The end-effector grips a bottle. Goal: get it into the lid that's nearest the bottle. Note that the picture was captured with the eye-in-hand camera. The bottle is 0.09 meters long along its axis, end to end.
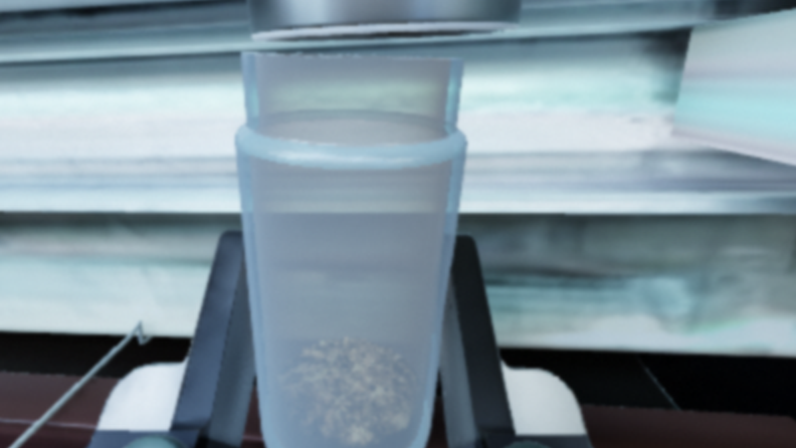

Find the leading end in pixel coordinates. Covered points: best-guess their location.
(353, 55)

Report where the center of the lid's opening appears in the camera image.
(382, 35)

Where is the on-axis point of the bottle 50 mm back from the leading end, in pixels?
(349, 294)

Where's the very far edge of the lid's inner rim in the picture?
(379, 39)

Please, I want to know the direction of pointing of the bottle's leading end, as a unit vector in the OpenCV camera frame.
[0.02, -0.93, -0.36]

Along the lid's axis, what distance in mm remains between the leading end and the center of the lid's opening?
2.9 mm

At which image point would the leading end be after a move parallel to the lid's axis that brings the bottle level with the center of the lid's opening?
(352, 36)

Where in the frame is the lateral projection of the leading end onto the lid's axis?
(382, 53)

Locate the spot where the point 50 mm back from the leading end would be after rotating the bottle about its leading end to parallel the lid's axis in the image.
(363, 294)

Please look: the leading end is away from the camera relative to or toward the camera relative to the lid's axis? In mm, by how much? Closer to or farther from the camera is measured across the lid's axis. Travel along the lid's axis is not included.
Unclear from this view: somewhere between 4.0 mm toward and 25.0 mm away. I'd look again from closer, or from another side.

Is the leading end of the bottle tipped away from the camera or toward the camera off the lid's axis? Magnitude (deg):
0 degrees

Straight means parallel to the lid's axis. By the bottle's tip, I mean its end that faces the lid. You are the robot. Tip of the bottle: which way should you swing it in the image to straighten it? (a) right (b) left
b

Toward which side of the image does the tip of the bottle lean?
Right

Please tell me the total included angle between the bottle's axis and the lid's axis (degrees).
3 degrees
